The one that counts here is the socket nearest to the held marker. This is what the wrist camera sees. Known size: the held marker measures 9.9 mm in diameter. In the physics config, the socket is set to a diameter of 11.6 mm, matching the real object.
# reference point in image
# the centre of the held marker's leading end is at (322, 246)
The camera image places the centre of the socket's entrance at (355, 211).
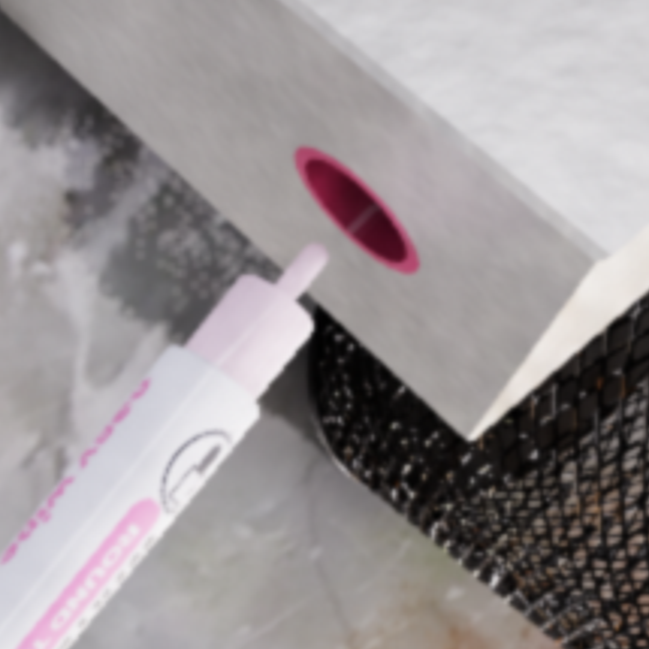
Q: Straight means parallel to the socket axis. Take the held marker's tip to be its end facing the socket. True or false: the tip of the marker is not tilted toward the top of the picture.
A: False

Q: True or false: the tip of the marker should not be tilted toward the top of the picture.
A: True

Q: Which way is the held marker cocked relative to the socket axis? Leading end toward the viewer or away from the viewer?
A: away

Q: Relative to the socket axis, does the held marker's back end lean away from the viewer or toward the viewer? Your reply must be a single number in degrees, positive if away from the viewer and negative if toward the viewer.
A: -6

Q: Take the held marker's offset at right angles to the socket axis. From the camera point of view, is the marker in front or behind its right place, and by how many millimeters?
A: Behind, 2 mm
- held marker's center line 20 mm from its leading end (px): (173, 430)
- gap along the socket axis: 3 mm
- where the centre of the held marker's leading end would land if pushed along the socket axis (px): (352, 218)
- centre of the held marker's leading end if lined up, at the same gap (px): (325, 239)
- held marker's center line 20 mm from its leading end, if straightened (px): (148, 410)
